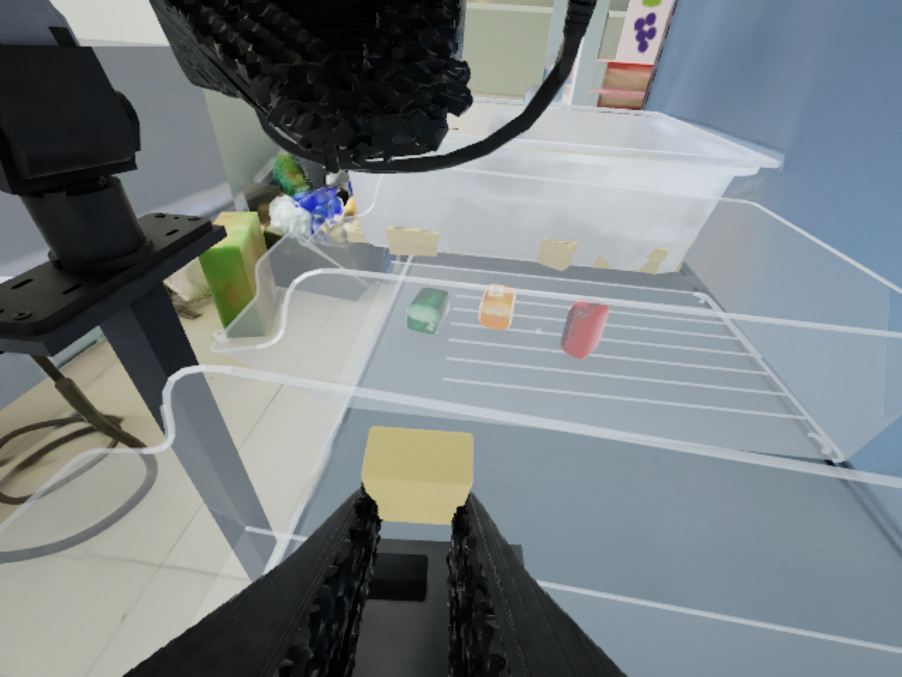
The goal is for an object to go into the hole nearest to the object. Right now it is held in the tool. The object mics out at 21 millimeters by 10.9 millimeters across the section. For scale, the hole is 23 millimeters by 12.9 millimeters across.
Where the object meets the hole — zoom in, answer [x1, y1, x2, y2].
[210, 317, 570, 677]
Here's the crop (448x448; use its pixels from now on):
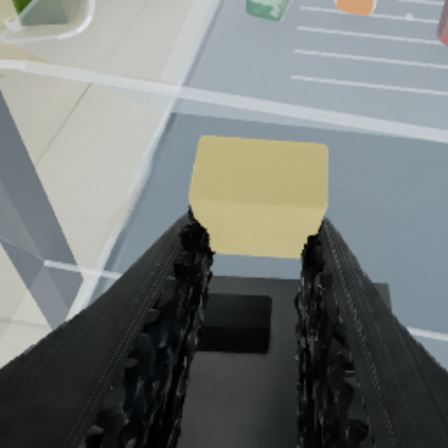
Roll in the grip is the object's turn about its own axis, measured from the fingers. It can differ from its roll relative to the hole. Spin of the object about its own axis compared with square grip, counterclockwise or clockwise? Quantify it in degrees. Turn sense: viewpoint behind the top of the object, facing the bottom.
0°
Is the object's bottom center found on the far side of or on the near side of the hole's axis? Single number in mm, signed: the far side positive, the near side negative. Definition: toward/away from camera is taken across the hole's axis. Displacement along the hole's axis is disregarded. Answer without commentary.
3
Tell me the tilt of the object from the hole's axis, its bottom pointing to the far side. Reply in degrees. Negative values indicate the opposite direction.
15
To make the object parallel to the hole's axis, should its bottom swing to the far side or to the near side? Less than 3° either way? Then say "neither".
Near side
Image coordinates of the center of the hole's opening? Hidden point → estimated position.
[222, 321]
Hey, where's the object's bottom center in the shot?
[259, 228]
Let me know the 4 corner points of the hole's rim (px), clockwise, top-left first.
[180, 291], [272, 295], [268, 354], [168, 349]
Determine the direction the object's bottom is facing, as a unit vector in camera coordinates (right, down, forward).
[-0.07, 0.61, 0.79]
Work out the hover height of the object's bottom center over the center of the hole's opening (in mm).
34
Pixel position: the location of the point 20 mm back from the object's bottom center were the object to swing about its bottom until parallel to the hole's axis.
[259, 167]
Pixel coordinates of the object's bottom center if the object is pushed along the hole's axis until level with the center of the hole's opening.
[259, 303]
